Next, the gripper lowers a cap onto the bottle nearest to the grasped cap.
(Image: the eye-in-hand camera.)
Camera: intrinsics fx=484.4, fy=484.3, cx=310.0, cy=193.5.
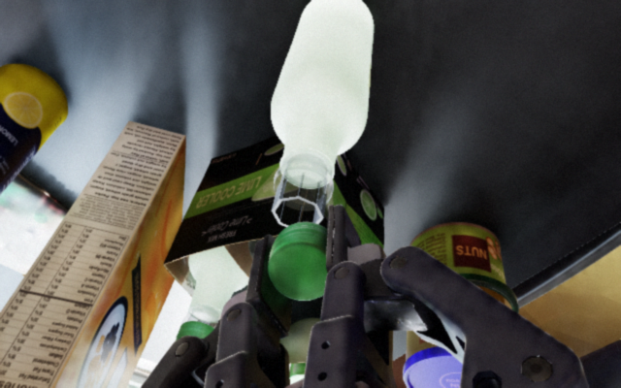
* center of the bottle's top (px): (297, 214)
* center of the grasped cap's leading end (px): (306, 250)
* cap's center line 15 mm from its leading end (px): (302, 268)
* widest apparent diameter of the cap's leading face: 66 px
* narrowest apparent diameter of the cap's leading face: 58 px
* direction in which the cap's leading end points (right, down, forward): [0.08, -0.32, 0.94]
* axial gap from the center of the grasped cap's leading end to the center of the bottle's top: 14 mm
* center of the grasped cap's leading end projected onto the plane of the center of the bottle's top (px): (311, 224)
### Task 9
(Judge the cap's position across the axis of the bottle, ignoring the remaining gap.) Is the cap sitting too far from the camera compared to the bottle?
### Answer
Yes
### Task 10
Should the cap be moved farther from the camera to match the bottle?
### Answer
No
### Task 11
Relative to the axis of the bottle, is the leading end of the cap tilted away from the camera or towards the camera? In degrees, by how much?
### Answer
away, 27 deg
